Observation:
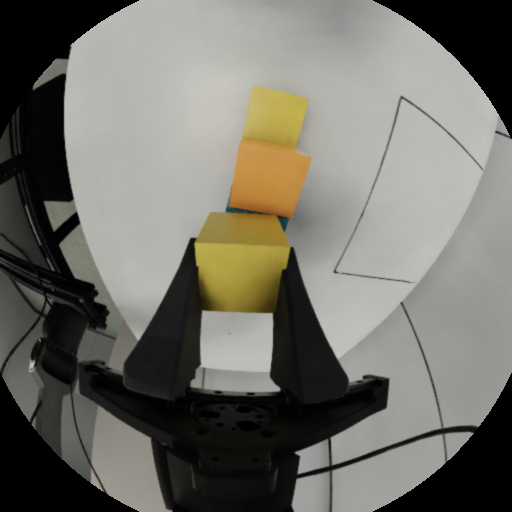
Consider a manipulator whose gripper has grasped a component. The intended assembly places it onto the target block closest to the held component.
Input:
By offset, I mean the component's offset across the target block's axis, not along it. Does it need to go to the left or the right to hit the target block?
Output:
right
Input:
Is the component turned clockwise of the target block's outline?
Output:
No.
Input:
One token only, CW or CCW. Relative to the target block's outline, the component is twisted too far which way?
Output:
CCW
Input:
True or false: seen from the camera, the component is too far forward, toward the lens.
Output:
True
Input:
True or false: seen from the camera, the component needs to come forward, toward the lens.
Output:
False
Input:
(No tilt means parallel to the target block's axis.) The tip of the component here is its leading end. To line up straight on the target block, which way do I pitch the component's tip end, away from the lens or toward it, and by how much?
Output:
Toward the lens, 9°
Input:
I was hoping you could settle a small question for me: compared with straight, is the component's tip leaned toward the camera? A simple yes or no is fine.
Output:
No
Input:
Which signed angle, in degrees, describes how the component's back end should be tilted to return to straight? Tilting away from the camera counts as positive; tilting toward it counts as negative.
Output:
+9°
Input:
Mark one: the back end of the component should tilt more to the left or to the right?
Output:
left
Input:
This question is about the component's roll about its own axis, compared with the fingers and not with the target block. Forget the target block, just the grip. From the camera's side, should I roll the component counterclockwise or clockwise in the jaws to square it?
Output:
clockwise
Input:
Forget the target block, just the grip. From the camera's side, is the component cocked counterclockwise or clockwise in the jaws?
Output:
counterclockwise
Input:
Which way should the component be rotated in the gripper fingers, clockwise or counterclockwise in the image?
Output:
Clockwise
